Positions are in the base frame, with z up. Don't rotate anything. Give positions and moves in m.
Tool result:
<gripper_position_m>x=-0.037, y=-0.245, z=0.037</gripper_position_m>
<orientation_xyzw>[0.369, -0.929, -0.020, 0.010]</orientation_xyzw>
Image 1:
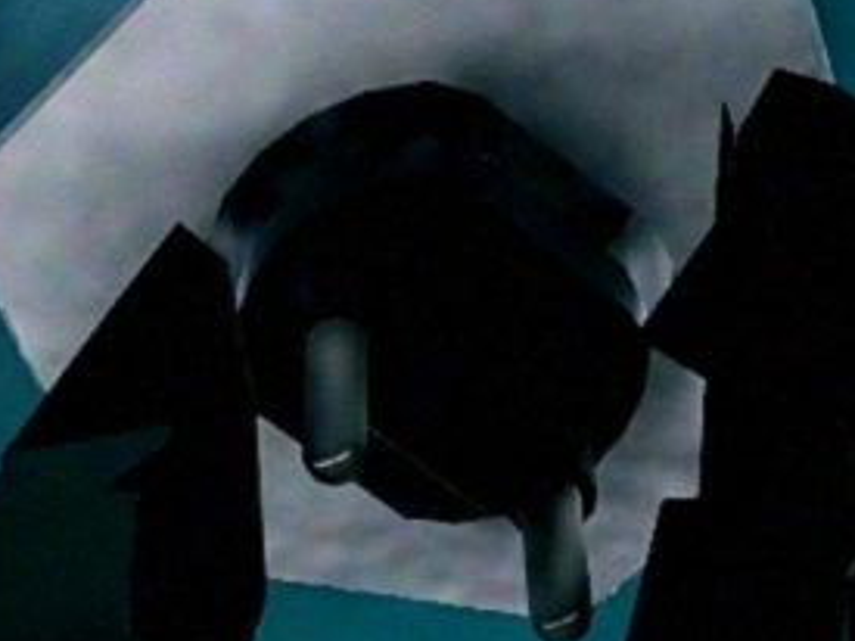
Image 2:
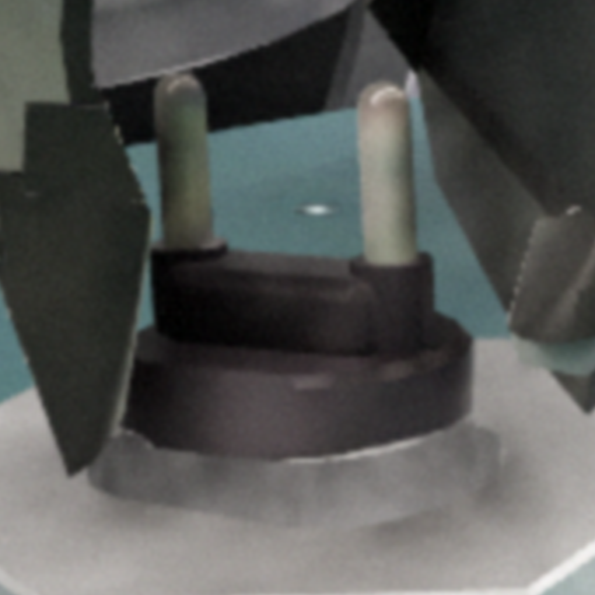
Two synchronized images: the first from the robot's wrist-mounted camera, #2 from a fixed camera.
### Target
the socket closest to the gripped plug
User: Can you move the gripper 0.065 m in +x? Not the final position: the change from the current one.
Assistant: x=0.065, y=0.000, z=0.000

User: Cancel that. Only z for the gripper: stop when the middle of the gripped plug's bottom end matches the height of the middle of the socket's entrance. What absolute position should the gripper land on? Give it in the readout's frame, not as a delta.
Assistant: x=-0.037, y=-0.245, z=0.034
